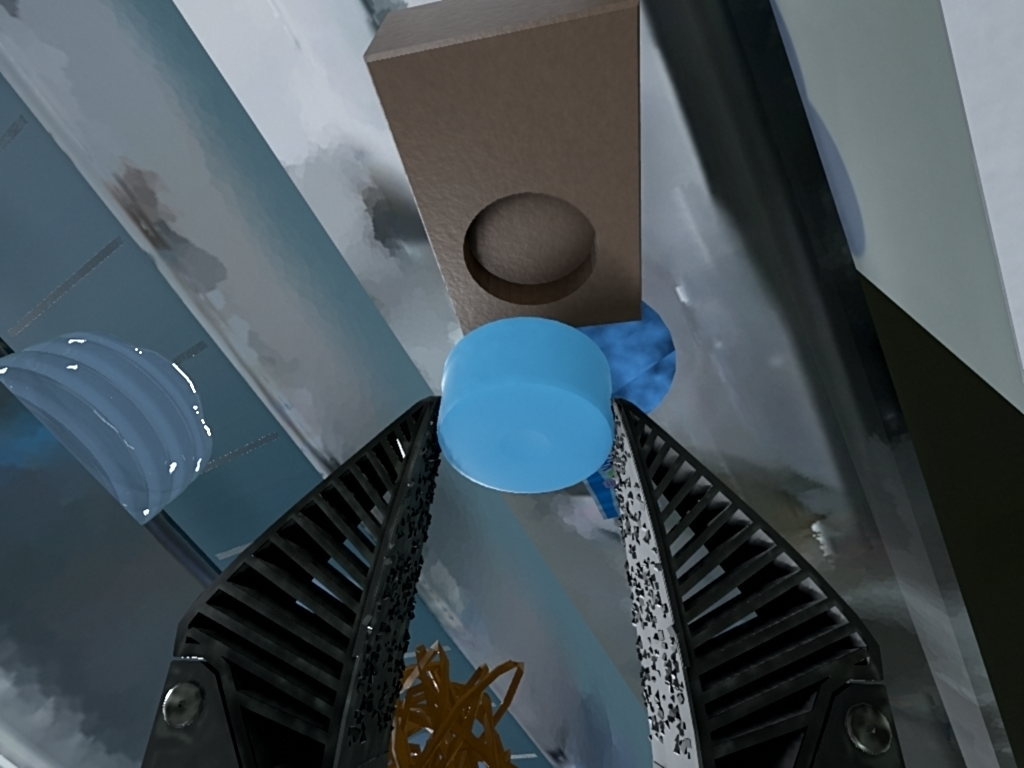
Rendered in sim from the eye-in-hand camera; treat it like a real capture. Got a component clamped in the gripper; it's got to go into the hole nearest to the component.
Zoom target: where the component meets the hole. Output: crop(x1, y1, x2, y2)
crop(270, 0, 780, 510)
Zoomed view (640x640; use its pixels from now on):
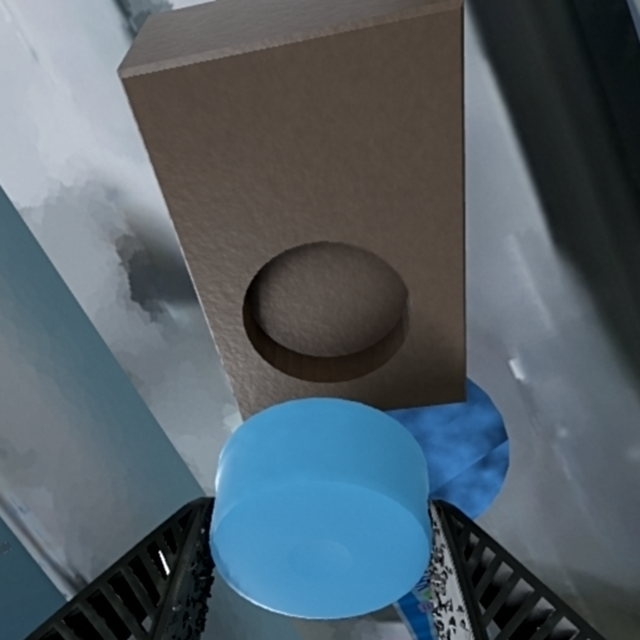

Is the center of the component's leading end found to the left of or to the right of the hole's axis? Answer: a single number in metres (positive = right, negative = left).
-0.0003

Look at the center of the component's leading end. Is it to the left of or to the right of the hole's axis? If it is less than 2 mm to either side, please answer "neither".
neither

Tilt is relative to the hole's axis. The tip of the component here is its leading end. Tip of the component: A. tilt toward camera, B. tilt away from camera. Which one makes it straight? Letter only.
A

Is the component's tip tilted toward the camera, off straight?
No.

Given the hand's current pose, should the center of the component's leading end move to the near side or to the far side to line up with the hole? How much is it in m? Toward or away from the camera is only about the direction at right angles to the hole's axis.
Far side, 0.0058 m
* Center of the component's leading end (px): (321, 481)
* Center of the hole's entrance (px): (326, 319)
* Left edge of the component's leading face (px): (218, 478)
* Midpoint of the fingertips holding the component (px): (321, 496)
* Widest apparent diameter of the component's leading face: 209 px
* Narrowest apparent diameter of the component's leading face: 149 px
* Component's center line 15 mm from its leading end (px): (320, 553)
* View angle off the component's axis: 45°
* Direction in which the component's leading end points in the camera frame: [0.04, -0.70, 0.71]
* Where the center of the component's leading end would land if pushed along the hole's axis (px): (325, 296)
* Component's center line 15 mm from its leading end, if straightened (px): (320, 559)
